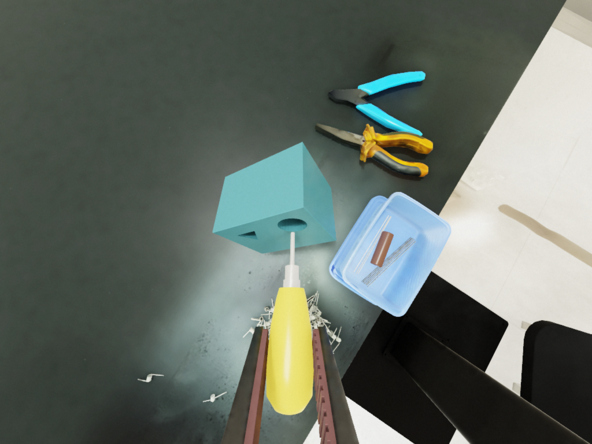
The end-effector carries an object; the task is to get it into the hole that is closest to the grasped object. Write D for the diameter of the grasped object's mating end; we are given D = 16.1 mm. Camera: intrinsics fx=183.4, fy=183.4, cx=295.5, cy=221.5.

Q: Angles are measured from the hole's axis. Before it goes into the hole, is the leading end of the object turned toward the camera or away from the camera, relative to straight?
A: toward

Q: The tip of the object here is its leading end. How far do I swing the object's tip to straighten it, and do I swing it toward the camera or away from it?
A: 3°, away from the camera

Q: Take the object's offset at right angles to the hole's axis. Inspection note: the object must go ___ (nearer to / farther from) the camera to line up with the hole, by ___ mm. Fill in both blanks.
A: Nearer to, 7.9 mm
